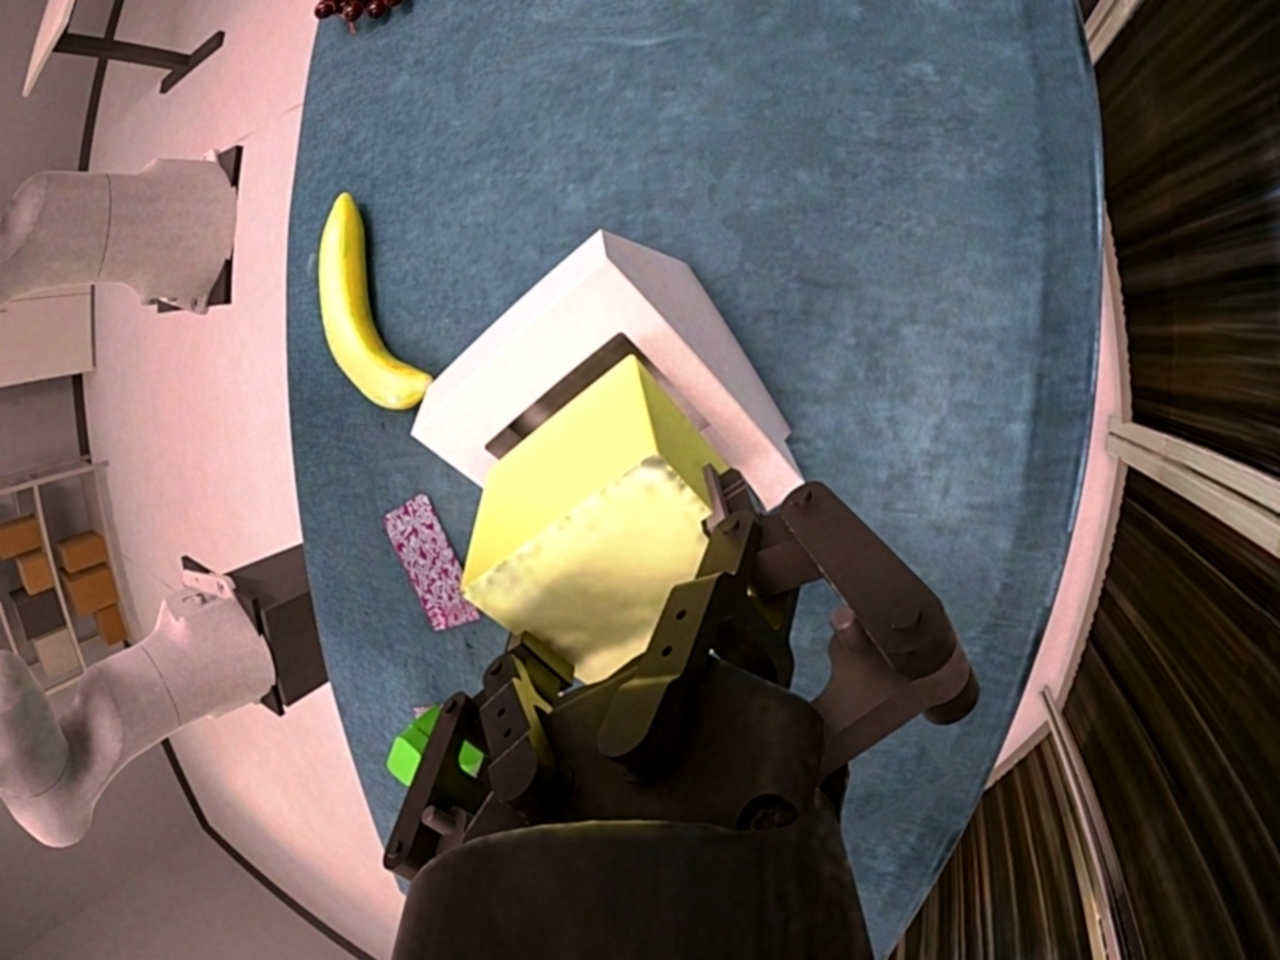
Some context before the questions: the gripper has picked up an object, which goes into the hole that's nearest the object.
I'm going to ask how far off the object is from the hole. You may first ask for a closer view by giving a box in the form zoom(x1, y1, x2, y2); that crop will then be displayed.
zoom(400, 240, 880, 720)
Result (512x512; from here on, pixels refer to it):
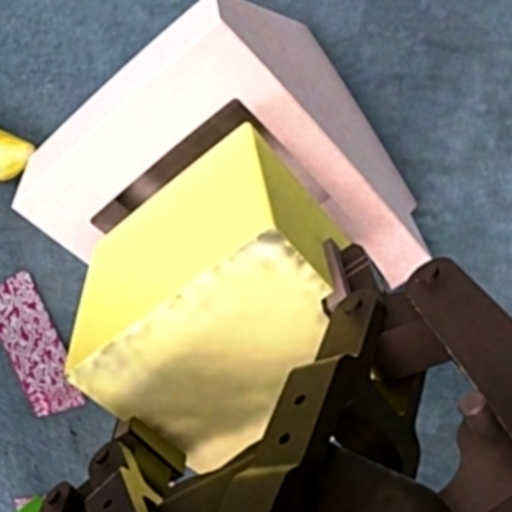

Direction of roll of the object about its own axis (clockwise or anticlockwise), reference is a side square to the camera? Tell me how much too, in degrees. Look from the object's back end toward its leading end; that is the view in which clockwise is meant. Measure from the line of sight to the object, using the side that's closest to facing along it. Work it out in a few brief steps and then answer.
Across its leading end, its midline runs from (159, 304) to (310, 194)
Square to the camera, that would run from (134, 262) to (328, 241)
So it's rolled about 34° anticlockwise
Answer: anticlockwise, 34°

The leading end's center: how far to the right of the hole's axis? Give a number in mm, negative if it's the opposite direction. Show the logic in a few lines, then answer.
Leading end at (231, 252), hole at (224, 222)
Gap along the axis ≈ 13.7 mm
Pushed straight in, it lands at (228, 229)
Its miss has a component of 3.1 px to the right
Scale that way ≈ 2.68 px/mm
Offset = 3.1 / 2.68 = 1.2 mm
Answer: +1.2

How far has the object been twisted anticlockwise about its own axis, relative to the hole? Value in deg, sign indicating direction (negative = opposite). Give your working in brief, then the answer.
Across its leading end, its midline runs from (159, 304) to (310, 194)
Matched to the hole, that would run from (161, 306) to (308, 192)
So it's rolled about 2° clockwise
Answer: -2

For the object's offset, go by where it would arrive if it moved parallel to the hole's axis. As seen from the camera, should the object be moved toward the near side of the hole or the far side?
near

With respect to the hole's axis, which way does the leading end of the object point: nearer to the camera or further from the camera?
further

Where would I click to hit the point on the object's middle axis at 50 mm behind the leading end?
(241, 341)

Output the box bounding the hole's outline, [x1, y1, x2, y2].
[87, 95, 357, 319]

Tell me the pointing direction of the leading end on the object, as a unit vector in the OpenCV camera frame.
[-0.09, -0.52, 0.85]

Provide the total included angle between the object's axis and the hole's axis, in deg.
8°
